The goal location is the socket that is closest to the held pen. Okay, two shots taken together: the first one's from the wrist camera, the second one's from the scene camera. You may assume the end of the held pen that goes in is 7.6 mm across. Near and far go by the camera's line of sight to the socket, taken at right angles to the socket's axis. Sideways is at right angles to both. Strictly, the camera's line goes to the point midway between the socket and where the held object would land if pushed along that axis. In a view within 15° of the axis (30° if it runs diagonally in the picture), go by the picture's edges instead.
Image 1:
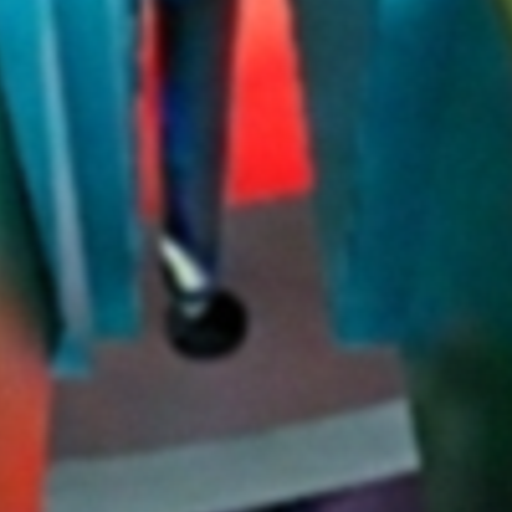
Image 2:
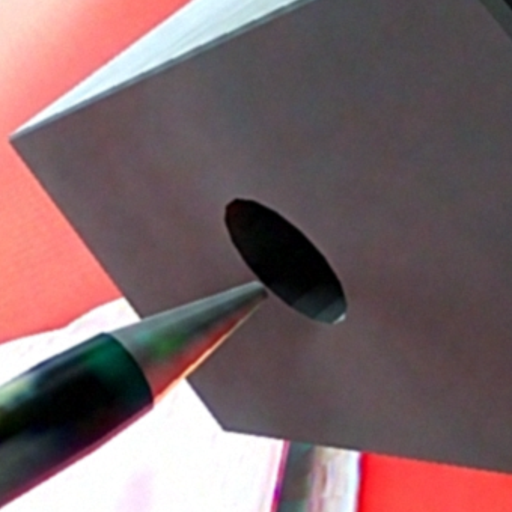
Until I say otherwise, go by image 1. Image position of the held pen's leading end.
(192, 312)

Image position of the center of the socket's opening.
(205, 322)

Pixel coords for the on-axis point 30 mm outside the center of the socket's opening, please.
(204, 227)

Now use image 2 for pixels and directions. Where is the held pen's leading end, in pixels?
(261, 289)

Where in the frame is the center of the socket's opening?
(283, 260)

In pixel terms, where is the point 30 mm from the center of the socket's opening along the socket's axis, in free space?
(16, 475)

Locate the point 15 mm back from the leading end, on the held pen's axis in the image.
(115, 377)

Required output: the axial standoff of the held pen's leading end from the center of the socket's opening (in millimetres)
4.1

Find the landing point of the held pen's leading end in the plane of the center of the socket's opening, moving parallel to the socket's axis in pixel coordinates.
(296, 261)

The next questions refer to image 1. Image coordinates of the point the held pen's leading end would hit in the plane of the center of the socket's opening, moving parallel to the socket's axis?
(192, 323)

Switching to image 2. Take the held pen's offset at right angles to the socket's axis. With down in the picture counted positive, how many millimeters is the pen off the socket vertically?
0.7 mm

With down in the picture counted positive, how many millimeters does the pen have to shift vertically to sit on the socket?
-0.7 mm

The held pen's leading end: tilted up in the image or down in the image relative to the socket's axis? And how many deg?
7° down

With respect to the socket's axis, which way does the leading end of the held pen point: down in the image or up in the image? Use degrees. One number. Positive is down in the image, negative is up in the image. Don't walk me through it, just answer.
7

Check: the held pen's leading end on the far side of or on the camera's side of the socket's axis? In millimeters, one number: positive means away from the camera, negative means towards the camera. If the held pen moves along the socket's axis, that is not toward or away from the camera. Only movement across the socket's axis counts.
-1.8

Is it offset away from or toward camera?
Toward

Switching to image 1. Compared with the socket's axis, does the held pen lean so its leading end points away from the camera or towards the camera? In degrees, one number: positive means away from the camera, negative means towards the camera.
7

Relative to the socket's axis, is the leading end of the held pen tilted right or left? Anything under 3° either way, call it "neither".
neither

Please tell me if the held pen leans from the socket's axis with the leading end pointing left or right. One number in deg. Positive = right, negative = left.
-1
